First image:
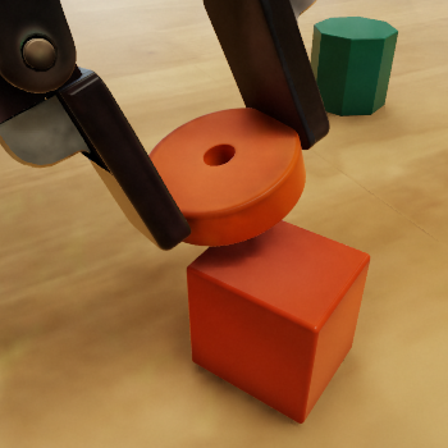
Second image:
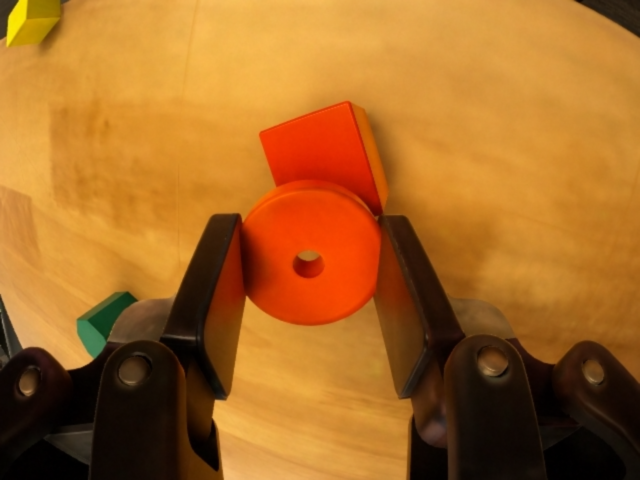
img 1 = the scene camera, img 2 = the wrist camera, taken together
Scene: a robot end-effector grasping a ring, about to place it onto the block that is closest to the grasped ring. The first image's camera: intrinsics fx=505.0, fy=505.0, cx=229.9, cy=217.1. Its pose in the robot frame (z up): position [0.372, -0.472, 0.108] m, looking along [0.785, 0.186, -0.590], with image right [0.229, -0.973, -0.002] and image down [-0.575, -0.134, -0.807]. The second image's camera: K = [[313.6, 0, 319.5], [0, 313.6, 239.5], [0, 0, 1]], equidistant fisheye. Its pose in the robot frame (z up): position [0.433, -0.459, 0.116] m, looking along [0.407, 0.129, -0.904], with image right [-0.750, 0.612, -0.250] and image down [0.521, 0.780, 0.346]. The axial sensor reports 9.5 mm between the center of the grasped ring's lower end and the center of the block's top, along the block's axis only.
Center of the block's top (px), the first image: (279, 259)
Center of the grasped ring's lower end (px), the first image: (228, 188)
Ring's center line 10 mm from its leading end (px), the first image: (217, 155)
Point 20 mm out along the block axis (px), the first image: (285, 183)
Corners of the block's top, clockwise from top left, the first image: (182, 266), (251, 205), (373, 251), (318, 331)
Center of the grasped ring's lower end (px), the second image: (310, 248)
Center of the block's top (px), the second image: (318, 171)
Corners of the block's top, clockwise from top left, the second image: (255, 132), (349, 98), (384, 215), (292, 237)
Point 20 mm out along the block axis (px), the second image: (294, 185)
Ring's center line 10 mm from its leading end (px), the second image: (310, 265)
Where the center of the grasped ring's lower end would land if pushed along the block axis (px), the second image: (319, 236)
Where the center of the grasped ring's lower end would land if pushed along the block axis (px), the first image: (228, 220)
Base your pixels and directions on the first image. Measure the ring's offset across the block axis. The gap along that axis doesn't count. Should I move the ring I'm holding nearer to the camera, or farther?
I should move it nearer.
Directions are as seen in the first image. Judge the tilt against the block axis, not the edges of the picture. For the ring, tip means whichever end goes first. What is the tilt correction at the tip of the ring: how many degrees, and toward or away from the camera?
10° toward the camera
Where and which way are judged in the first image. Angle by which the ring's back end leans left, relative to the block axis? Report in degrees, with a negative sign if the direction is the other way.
14
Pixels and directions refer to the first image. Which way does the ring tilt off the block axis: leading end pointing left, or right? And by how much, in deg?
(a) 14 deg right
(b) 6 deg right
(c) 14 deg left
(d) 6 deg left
a
